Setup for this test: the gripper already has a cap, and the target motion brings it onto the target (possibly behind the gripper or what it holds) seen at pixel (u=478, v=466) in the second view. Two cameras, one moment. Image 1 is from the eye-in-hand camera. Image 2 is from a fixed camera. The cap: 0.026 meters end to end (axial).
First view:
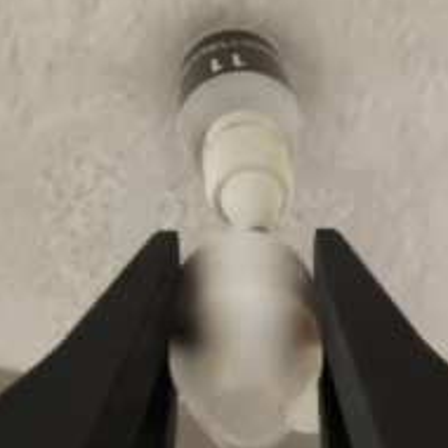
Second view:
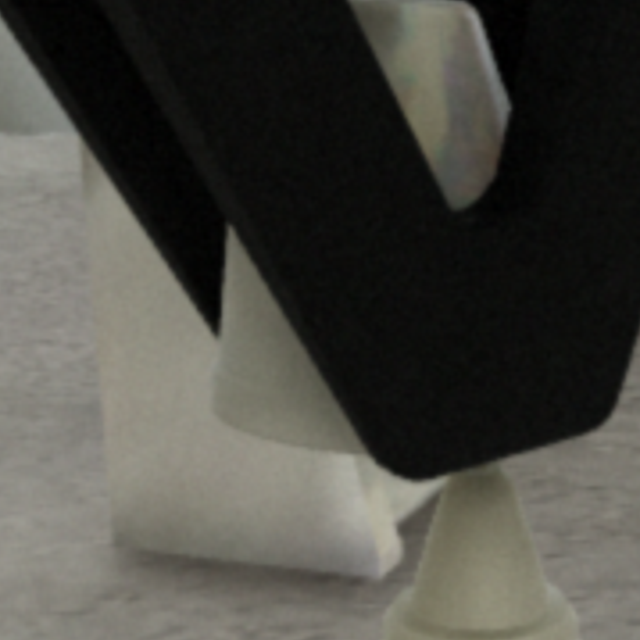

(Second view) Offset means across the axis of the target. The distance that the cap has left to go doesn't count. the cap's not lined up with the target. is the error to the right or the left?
to the left
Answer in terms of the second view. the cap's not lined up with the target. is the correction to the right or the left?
to the right
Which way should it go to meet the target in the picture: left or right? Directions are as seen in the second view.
Right
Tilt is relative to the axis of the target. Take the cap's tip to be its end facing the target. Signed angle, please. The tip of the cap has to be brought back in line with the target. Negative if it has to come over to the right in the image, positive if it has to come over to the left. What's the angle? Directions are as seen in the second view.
-7°
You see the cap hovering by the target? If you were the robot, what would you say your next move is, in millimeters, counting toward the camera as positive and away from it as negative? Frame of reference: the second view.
-0.8 mm
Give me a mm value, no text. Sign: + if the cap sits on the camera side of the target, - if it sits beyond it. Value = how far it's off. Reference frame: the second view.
0.8
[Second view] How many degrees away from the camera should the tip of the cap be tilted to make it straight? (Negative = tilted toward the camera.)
5°
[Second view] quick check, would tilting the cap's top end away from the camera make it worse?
yes
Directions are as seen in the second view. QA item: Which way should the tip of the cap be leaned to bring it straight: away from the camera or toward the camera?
The tip should be leaned 5° away from the camera.
